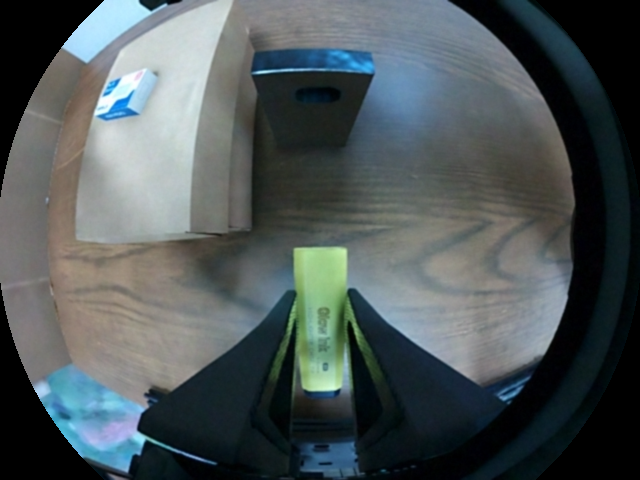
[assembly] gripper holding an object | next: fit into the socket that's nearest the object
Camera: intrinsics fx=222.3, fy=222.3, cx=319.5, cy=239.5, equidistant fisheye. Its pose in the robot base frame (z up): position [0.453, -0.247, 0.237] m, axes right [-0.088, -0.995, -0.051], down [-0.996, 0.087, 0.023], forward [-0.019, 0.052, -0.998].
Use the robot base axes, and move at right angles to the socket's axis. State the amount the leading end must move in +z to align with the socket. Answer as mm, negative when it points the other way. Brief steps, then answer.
Move right ≈ 0.2 mm, along [-0.07, -1.00, -0.05]
Move away from the camera ≈ 8.2 mm, along [0.00, 0.05, -1.00]
z: 0.2 × -0.05 + 8.2 × -1.0 = -8.2 mm
Answer: -8.2
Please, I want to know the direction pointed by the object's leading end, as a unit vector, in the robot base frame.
[1.00, -0.08, 0.01]
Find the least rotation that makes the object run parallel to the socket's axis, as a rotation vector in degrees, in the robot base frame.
[0, 1, 0]
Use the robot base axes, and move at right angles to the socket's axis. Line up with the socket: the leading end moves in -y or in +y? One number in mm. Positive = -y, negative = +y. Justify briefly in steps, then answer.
Move right ≈ 0.2 mm, along [-0.07, -1.00, -0.05]
Move away from the camera ≈ 8.2 mm, along [0.00, 0.05, -1.00]
y: 0.2 × -1.0 + 8.2 × 0.05 = 0.2 mm
Answer: -0.2
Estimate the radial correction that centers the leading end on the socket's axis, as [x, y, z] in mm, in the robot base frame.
[0.0, 0.2, -8.2]
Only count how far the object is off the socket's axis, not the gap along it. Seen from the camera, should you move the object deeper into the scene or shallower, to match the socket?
Deeper
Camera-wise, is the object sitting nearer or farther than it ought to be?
nearer
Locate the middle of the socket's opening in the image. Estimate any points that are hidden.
(318, 95)
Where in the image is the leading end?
(320, 248)
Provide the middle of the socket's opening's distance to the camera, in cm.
13.5 cm
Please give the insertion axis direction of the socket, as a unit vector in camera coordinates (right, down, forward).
[-0.02, -1.00, -0.02]
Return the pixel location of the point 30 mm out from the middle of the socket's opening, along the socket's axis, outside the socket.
(318, 140)
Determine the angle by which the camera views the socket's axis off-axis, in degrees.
54°
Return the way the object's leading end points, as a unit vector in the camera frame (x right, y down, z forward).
[-0.01, -1.00, -0.04]
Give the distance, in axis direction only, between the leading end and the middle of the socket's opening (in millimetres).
85.7 mm
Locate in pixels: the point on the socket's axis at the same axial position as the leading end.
(320, 247)
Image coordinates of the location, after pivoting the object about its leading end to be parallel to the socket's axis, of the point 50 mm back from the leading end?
(321, 347)
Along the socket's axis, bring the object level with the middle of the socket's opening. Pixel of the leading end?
(317, 86)
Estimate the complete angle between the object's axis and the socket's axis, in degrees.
1°
